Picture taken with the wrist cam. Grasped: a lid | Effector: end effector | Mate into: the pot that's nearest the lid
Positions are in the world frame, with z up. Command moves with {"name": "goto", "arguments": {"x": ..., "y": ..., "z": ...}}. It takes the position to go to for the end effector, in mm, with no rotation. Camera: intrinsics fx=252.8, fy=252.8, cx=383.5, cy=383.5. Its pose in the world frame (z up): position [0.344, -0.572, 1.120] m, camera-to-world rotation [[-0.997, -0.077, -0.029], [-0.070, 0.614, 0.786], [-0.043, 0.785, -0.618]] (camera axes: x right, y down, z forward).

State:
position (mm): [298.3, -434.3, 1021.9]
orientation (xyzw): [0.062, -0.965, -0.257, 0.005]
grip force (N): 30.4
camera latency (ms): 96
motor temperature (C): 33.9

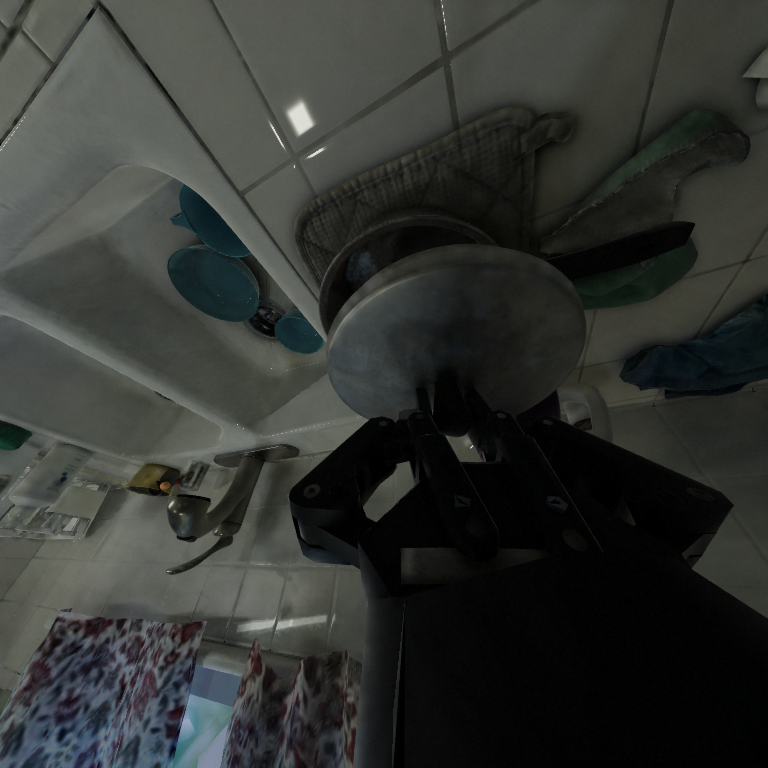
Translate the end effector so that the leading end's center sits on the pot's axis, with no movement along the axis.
{"name": "goto", "arguments": {"x": 313.2, "y": -420.4, "z": 1021.9}}
